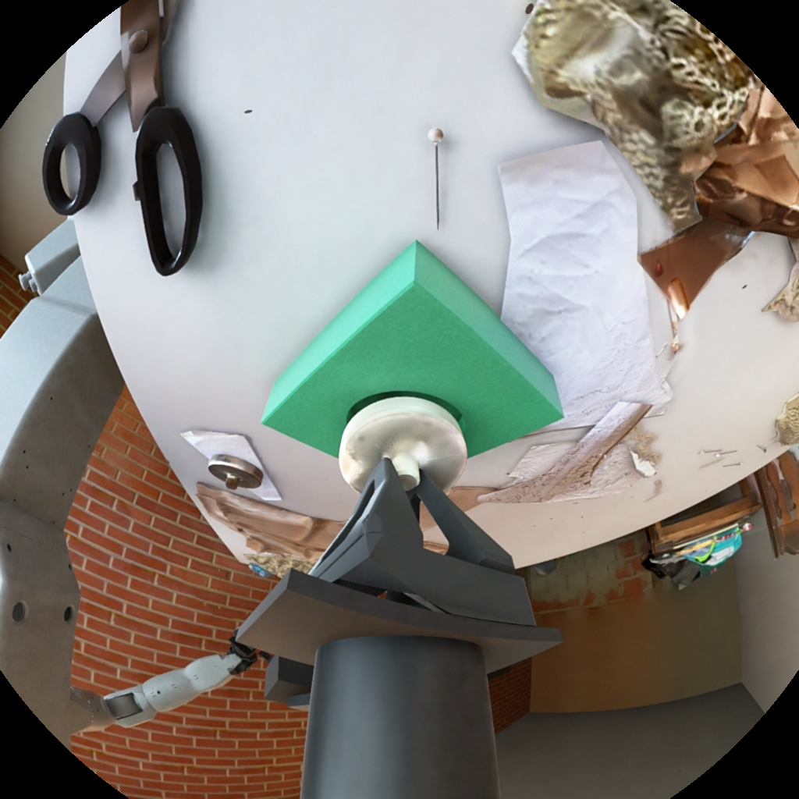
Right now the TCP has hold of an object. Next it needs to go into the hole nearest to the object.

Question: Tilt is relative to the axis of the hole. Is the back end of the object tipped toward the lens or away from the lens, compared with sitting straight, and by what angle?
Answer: Toward the lens, 23°
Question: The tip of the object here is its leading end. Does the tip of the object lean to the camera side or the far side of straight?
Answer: It leans to the far side, by 23°.
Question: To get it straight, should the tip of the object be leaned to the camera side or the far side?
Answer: Lean it 23° to the camera side.
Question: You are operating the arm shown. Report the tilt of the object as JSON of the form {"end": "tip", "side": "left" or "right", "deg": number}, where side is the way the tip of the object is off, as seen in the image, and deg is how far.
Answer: {"end": "tip", "side": "left", "deg": 5}
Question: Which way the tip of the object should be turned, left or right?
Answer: It should be turned to the right.
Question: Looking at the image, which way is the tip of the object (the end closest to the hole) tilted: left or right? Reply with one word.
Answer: left
